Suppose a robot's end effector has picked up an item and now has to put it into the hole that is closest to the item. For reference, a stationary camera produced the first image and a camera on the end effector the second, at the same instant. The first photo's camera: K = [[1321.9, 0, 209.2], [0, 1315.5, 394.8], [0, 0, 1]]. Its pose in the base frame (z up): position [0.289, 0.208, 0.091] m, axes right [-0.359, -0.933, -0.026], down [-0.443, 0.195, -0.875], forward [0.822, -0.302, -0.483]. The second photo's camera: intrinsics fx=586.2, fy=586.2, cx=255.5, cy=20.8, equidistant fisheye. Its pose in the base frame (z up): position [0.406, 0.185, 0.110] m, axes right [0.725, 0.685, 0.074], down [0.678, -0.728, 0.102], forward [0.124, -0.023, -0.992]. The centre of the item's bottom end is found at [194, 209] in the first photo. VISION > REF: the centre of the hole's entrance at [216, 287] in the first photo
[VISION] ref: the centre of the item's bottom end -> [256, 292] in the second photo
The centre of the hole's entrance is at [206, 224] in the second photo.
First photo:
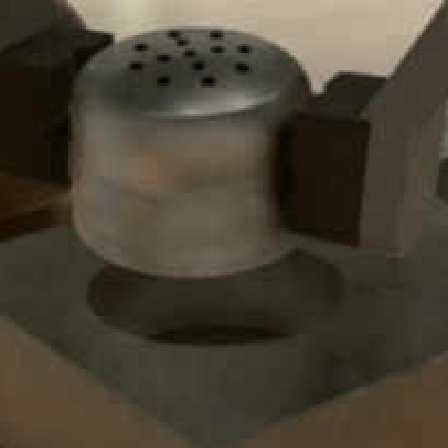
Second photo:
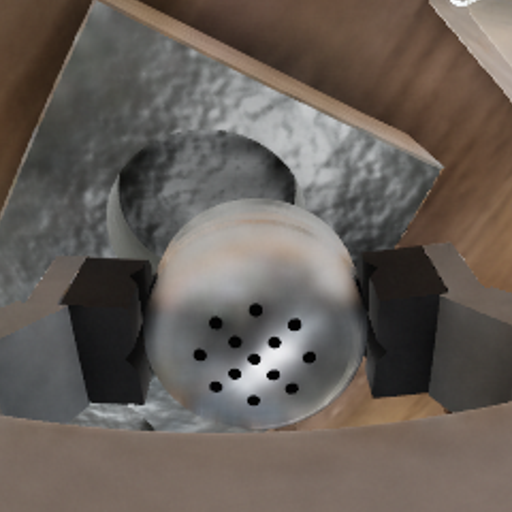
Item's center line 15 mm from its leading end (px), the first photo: [191, 108]
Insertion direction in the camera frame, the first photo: [0.03, 0.87, 0.48]
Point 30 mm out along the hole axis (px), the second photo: [206, 329]
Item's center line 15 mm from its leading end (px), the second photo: [255, 333]
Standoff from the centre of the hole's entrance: 6.0 mm
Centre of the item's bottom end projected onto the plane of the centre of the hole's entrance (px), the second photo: [253, 274]
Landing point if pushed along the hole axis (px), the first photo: [196, 251]

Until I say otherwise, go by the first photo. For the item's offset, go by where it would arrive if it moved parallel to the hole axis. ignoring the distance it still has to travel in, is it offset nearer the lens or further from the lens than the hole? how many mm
further from the lens, 12.4 mm

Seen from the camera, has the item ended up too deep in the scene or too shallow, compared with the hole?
Too deep

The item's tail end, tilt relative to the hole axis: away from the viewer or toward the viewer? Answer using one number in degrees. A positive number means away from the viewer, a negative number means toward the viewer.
-10

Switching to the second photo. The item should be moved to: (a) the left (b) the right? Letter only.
a

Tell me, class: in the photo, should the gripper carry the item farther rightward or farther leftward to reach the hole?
It should carry it farther leftward.

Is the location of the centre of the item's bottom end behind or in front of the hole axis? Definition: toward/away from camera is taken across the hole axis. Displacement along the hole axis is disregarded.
Behind

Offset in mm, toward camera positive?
-10.4 mm
